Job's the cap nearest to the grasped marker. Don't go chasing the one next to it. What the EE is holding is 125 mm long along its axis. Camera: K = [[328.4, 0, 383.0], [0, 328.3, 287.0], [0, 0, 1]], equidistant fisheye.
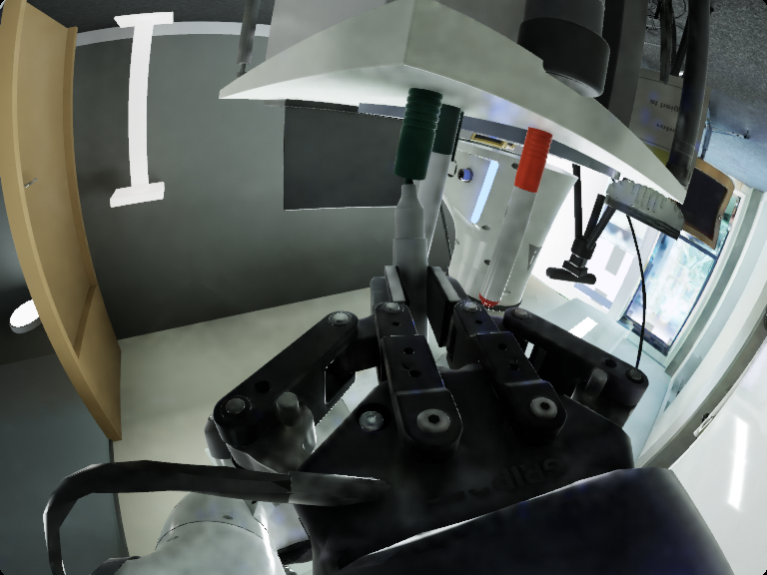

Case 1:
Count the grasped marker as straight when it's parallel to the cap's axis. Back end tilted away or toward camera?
toward
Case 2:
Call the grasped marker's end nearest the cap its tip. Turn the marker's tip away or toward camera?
toward
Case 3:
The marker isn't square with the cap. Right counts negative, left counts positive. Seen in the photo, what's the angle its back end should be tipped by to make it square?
12°
